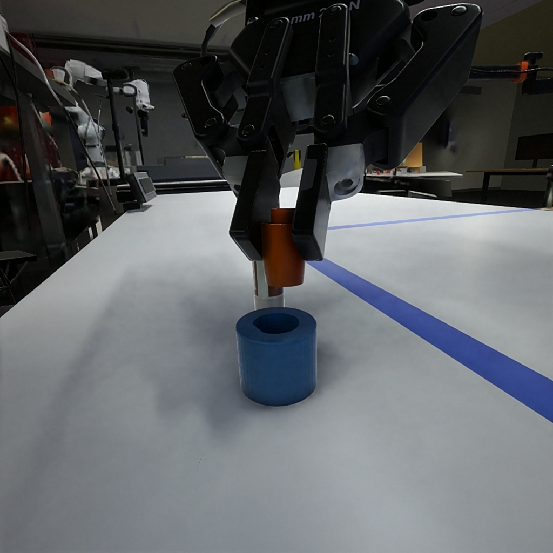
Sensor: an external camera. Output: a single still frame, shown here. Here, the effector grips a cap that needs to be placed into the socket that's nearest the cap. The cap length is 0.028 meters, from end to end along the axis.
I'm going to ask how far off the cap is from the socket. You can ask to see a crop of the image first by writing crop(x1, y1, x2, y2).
crop(160, 190, 390, 420)
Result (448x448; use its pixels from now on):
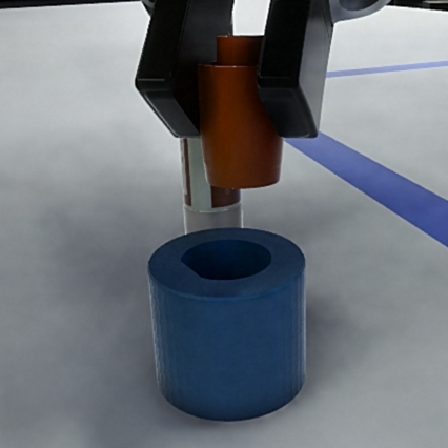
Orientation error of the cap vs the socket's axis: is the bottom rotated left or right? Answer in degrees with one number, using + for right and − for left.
-0.8
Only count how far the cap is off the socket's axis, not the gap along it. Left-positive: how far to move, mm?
4.1 mm
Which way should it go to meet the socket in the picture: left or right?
Left
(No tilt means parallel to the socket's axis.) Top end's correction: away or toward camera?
toward
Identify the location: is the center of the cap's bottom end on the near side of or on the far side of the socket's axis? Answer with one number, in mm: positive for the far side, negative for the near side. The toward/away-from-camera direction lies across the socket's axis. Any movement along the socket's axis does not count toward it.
-0.2
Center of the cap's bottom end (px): (243, 179)
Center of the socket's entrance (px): (226, 258)
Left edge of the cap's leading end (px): (205, 180)
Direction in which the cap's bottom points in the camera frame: [0.03, 0.97, 0.23]
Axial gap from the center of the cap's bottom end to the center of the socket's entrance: 17.2 mm
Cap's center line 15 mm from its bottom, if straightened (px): (240, 106)
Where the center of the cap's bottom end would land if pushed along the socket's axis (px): (245, 258)
